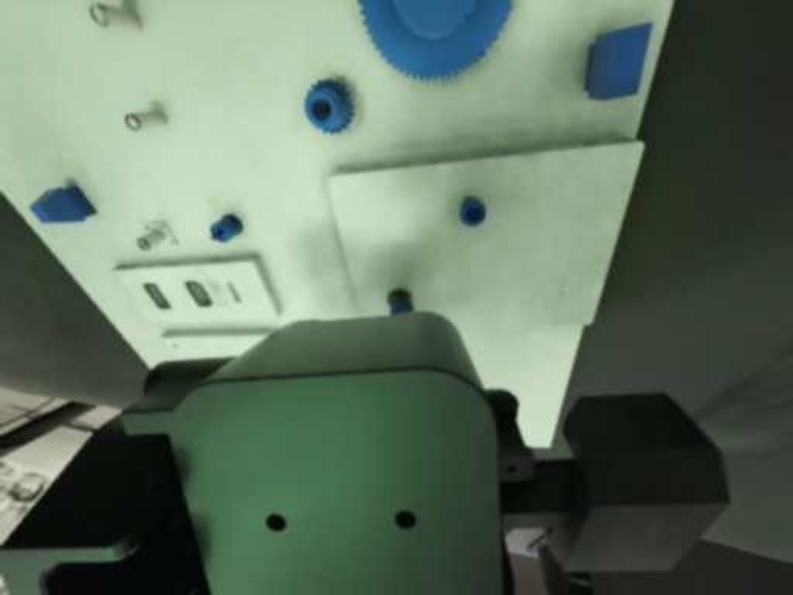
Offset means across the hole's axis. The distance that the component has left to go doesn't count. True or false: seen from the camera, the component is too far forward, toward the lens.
False
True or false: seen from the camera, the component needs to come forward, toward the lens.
True
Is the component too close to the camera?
No.
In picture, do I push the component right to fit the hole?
No
